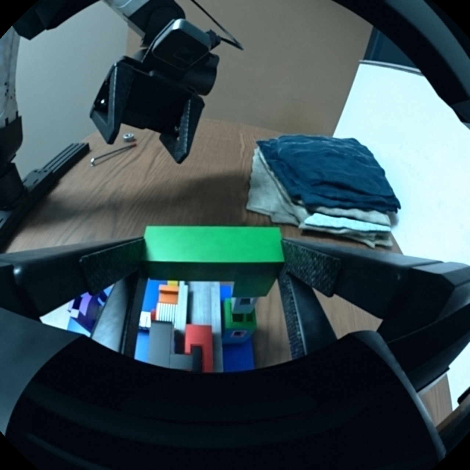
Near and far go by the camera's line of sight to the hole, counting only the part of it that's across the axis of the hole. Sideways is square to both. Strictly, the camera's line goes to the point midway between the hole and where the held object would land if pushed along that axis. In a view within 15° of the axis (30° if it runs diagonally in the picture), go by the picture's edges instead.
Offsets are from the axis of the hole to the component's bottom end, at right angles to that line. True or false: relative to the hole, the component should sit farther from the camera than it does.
False
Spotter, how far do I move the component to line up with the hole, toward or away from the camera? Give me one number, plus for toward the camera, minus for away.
+1.5 mm
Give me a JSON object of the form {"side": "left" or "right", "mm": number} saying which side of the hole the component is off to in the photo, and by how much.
{"side": "left", "mm": 2.7}
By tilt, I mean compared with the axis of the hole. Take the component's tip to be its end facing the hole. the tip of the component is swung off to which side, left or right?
right
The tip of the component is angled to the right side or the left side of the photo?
It is angled to the right side.
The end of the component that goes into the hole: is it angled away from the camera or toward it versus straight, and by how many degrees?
Away from the camera, 8.5°
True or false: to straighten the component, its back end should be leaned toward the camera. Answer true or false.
false
